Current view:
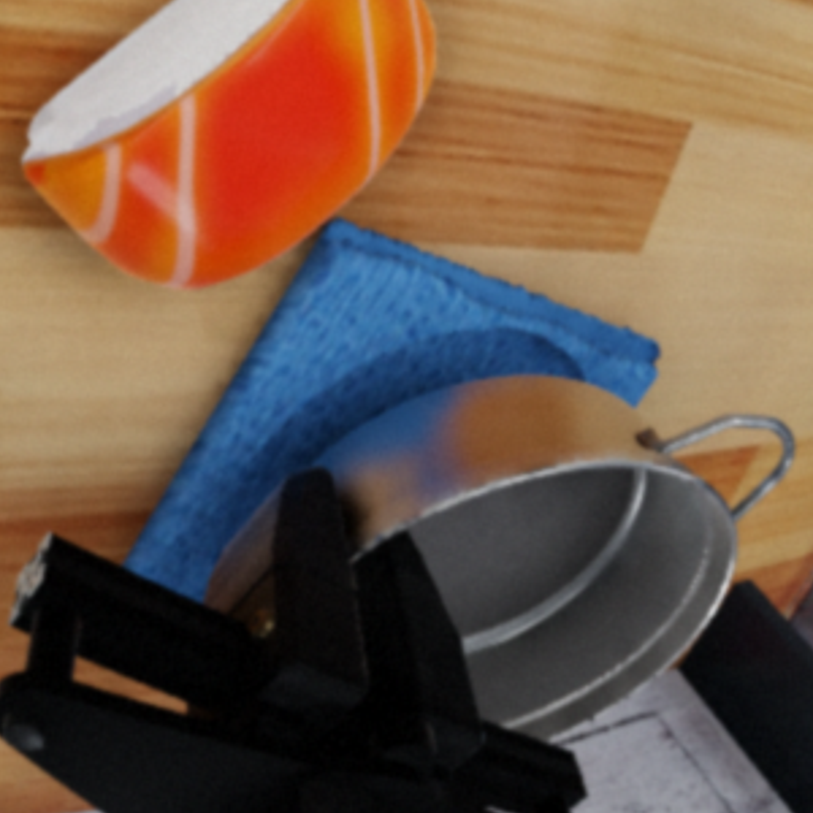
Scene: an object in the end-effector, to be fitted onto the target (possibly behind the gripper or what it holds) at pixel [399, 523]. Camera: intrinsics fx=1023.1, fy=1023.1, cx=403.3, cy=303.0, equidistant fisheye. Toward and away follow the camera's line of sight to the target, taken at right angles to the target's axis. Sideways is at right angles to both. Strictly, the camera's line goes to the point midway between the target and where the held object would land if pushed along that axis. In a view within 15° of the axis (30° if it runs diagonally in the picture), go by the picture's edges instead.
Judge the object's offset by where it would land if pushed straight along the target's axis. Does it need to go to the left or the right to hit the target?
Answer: left
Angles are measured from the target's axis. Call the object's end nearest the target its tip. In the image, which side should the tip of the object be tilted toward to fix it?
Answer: Left
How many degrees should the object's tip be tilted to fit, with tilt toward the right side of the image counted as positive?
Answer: -9°
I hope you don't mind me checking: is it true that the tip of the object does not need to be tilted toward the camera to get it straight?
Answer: No
